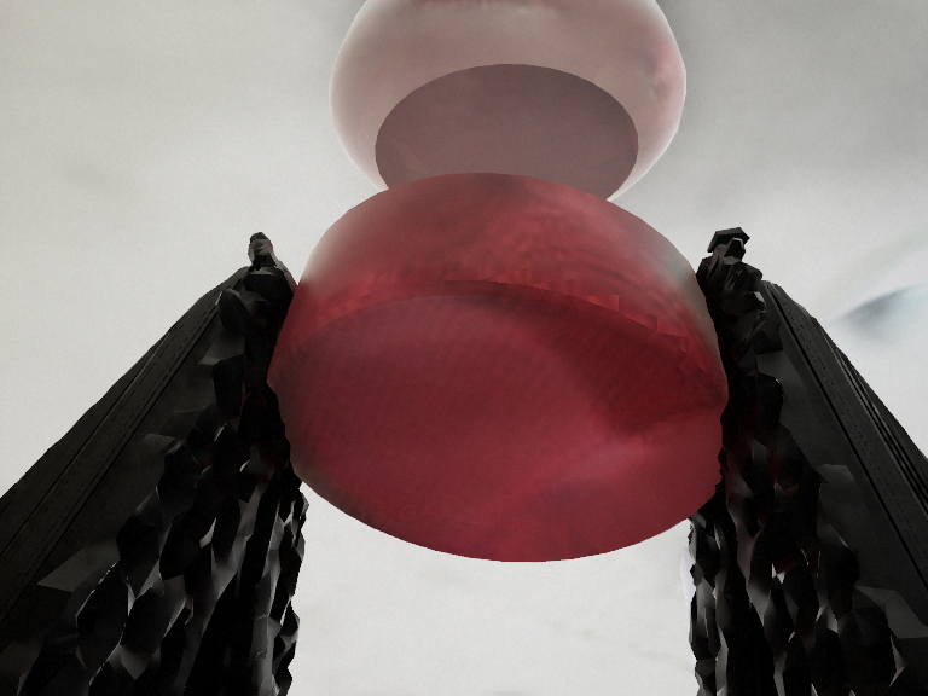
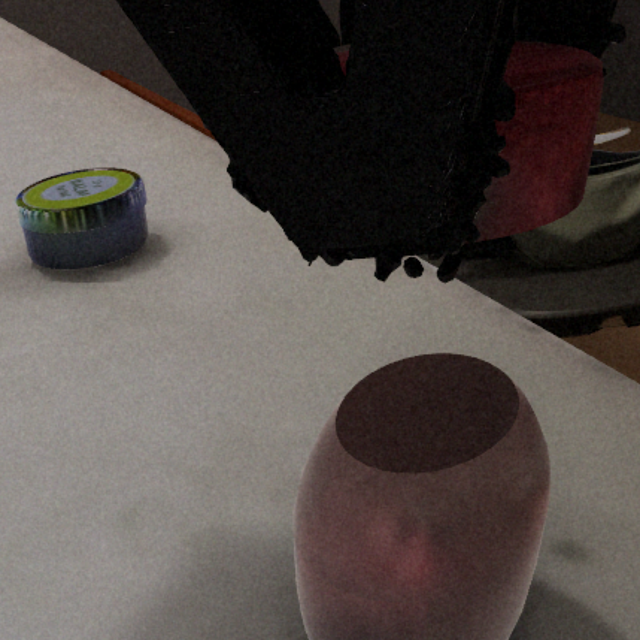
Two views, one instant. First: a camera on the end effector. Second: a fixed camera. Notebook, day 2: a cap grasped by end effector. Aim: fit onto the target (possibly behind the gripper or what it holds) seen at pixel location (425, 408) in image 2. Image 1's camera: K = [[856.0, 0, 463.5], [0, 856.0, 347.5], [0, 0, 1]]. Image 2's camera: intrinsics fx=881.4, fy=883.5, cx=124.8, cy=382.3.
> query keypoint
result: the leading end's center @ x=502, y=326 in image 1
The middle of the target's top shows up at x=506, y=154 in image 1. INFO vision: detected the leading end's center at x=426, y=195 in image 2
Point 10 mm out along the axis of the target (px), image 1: x=507, y=207
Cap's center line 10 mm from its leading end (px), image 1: x=493, y=411
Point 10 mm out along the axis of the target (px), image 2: x=426, y=335
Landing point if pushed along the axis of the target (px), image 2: x=422, y=405
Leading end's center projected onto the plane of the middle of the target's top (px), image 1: x=501, y=158
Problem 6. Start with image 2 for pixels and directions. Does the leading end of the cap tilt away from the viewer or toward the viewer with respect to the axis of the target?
Toward
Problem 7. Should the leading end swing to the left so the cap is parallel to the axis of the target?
No
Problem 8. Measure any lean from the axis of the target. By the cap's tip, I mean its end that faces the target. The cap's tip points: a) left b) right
a
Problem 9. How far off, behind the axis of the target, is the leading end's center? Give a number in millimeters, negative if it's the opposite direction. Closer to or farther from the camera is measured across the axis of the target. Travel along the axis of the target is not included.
0.7
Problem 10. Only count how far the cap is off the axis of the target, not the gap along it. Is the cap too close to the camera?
No.
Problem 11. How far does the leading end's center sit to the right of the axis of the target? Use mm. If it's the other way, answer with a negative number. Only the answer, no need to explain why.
-0.3
